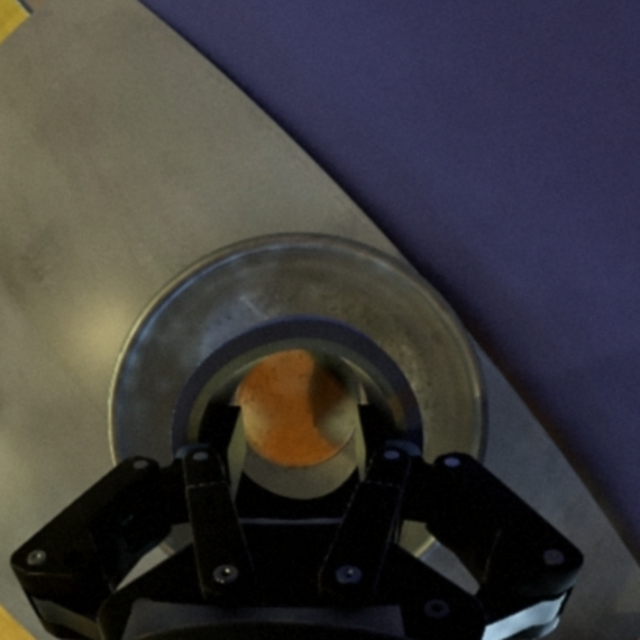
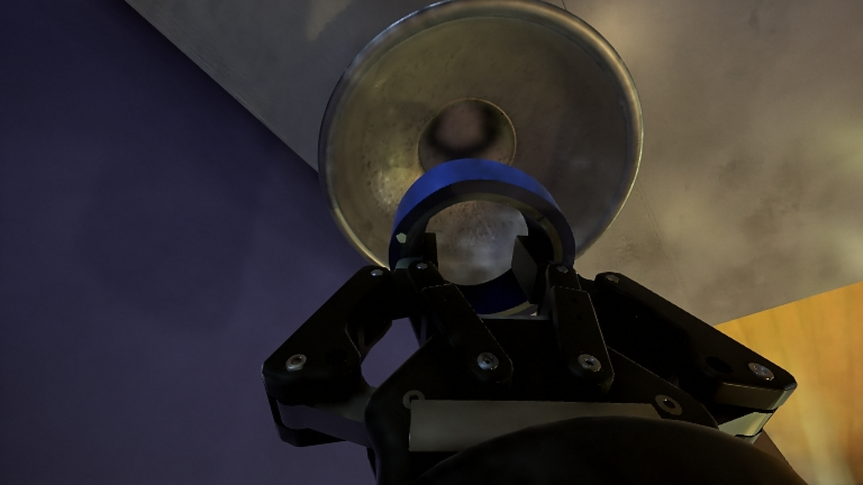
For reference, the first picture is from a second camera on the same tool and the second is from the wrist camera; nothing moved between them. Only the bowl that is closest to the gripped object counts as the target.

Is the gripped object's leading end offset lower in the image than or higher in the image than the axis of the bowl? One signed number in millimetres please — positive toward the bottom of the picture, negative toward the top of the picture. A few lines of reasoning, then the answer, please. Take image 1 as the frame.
Leading end at (299, 431), bowl at (299, 436)
Gap along the axis ≈ 33.6 mm
Pushed straight in, it lands at (298, 415)
Its miss has a component of 20.3 px toward the top of the picture
Scale that way ≈ 1.98 px/mm
Offset = 20.3 / 1.98 = 10.3 mm
=> -10.3
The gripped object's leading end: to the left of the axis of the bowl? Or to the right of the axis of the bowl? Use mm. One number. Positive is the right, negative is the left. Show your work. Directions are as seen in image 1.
Leading end at (299, 431), bowl at (299, 436)
Gap along the axis ≈ 33.6 mm
Pushed straight in, it lands at (298, 415)
Its miss has a component of 0.7 px to the left
Scale that way ≈ 2.04 px/mm
Offset = 0.7 / 2.04 = 0.3 mm
=> -0.3
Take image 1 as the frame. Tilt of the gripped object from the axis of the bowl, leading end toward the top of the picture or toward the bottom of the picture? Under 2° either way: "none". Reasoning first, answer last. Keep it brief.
Leading end at (299, 431)
20 mm back along its center line: (301, 448)
If it were straight, that would be at (300, 444)
The difference has a component of 4.4 px toward the bottom of the picture
At about 2.55 px/mm, that's 4.4 / 2.55 = 1.7 mm
Its tail end leans asin(1.7 / 20) = 5° that way, so its leading end points toward the top of the picture
=> Up
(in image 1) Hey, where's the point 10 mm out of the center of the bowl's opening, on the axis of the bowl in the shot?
(299, 441)
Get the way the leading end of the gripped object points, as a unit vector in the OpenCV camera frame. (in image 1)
[-0.08, -0.16, 0.98]
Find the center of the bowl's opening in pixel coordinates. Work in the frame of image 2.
(472, 195)
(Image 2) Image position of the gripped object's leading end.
(474, 239)
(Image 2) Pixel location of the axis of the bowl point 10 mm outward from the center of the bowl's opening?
(473, 203)
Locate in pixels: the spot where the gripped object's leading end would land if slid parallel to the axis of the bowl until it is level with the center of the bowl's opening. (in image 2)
(470, 208)
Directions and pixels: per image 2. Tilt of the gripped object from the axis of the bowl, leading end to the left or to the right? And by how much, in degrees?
0°
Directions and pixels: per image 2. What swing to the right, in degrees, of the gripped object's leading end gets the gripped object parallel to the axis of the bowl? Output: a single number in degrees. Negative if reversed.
0
